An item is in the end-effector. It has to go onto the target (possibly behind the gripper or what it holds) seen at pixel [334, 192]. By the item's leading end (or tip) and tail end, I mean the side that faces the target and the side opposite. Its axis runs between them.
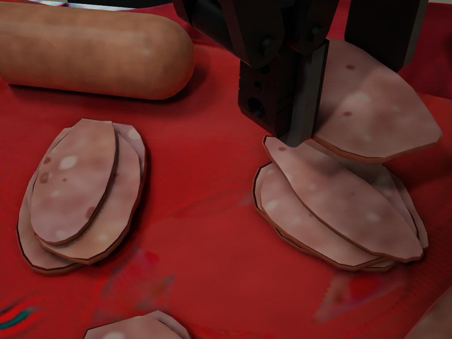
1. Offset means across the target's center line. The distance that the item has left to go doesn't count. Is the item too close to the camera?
No.
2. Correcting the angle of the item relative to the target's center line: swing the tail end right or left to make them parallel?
Left
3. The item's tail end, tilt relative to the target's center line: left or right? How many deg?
11° right
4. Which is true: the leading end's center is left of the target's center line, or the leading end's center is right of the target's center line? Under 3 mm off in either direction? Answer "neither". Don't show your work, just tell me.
neither
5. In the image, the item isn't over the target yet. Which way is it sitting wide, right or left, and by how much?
Right, 2.3 mm
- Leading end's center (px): [337, 97]
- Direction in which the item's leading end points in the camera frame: [-0.07, 0.65, 0.76]
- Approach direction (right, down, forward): [0.12, 0.66, 0.74]
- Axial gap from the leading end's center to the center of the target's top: 40.1 mm
